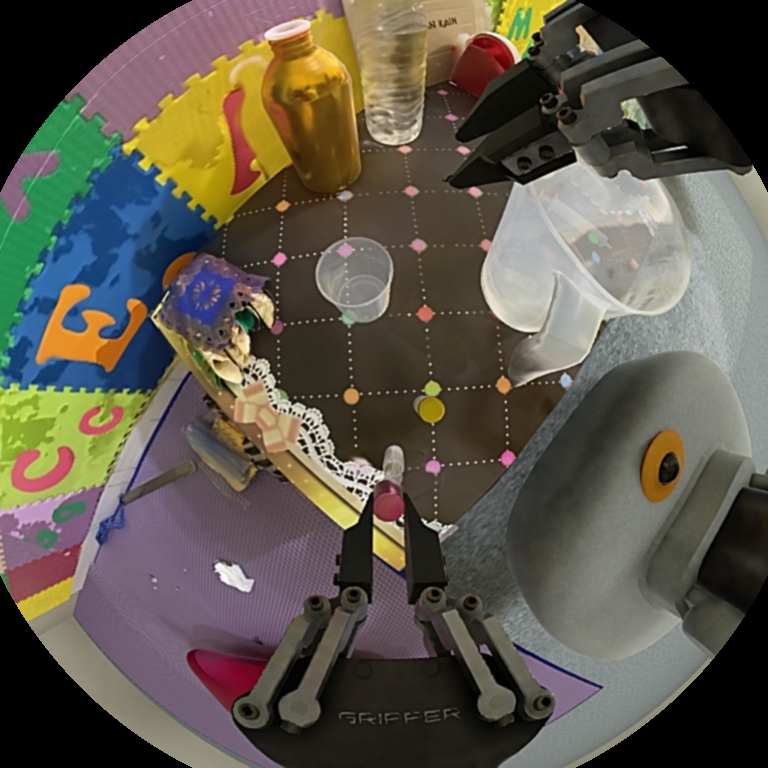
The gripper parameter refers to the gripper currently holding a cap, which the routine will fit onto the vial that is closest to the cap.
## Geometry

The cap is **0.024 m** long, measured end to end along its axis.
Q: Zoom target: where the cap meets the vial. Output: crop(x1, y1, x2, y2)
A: crop(330, 430, 430, 530)
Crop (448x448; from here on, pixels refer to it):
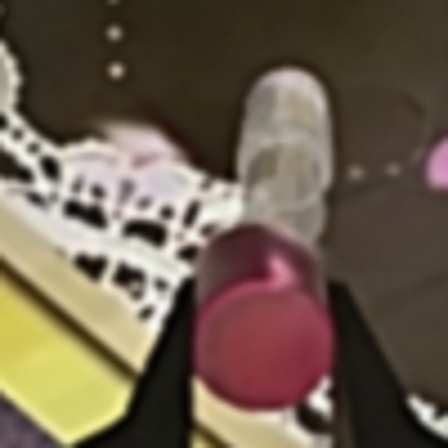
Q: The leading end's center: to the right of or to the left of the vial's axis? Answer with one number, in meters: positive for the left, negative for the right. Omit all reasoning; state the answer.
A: 0.003
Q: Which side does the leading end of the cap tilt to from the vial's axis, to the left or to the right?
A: Left
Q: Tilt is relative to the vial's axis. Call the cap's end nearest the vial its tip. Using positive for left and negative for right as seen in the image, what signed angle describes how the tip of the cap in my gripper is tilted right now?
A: 4.1°
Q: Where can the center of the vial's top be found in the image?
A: (283, 214)
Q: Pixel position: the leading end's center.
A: (254, 282)
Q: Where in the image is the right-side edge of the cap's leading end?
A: (320, 284)
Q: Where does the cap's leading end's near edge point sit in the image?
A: (258, 221)
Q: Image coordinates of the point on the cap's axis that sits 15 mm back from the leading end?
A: (260, 323)
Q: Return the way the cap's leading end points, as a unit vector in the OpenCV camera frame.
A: [-0.03, 0.03, 1.00]
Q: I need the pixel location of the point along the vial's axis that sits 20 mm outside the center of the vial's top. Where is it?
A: (281, 256)
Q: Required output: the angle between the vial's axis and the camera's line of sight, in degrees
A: 16.7°
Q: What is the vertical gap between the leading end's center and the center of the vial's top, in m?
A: 0.030 m
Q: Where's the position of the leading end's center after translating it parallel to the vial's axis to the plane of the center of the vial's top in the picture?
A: (260, 217)
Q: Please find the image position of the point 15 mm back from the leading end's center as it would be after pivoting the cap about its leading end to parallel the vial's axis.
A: (251, 324)
